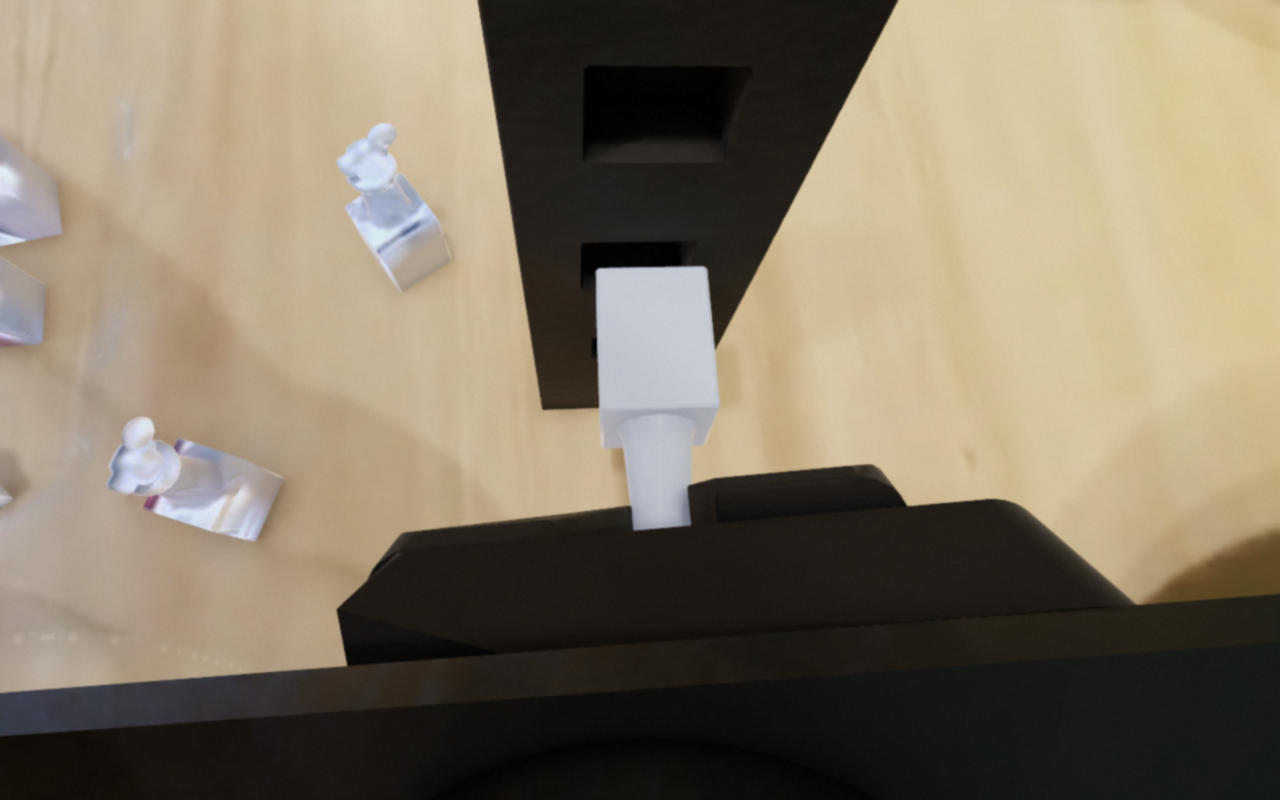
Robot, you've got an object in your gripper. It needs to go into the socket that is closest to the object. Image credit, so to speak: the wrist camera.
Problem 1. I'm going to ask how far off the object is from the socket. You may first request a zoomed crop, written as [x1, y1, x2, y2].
[460, 160, 900, 600]
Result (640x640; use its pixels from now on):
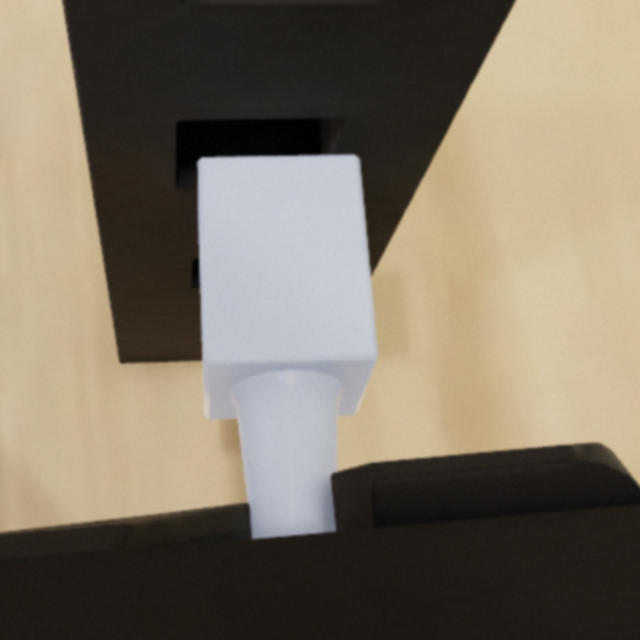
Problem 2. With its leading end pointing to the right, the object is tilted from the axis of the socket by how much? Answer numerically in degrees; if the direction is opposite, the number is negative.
0.2
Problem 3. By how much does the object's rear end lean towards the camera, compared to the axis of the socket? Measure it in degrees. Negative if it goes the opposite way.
7.4
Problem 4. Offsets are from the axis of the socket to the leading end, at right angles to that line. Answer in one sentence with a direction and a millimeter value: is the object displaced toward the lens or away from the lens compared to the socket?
It is displaced 1.7 mm away from the lens.
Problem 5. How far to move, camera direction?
1.7 mm toward the camera.
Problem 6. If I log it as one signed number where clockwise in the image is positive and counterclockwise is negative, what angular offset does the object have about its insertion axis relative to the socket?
-1.8°
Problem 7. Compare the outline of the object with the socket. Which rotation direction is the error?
Counterclockwise
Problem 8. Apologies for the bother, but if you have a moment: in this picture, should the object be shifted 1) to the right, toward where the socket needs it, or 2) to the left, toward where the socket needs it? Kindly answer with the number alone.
2
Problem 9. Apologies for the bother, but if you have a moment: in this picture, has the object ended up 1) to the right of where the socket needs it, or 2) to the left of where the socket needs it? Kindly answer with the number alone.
1
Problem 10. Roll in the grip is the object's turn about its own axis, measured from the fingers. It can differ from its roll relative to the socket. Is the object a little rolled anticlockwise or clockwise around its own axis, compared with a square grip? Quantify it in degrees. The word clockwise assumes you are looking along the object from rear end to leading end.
7.8° clockwise
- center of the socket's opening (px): (255, 156)
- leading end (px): (274, 195)
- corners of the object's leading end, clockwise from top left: (197, 154), (359, 151), (342, 230), (198, 233)
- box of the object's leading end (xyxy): [197, 151, 359, 233]
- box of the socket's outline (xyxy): [175, 117, 346, 189]
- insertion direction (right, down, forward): [-0.06, -0.96, 0.27]
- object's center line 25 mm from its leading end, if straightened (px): (284, 348)
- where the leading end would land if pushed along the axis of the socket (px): (272, 159)
